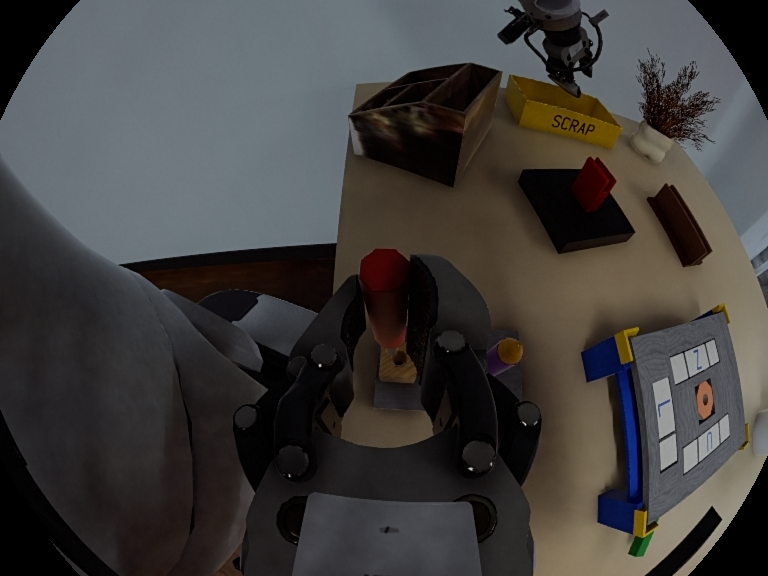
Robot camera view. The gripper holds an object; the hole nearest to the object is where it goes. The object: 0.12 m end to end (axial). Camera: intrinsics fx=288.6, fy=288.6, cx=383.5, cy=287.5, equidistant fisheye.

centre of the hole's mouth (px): [398, 358]
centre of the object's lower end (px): [391, 350]
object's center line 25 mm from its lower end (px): [390, 341]

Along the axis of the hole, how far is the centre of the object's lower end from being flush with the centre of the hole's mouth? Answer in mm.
Hard to tell from nearly end-on: about 4 to 29 mm. A look from the side would settle it.
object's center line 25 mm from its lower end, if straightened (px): [391, 341]
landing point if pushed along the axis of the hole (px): [392, 357]
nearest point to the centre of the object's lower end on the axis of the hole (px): [398, 352]

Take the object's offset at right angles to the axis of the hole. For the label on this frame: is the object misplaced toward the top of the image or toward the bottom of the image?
Top

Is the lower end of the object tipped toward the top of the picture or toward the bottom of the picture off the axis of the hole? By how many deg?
0°

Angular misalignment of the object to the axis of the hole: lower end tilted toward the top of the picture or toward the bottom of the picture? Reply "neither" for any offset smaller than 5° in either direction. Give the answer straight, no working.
neither
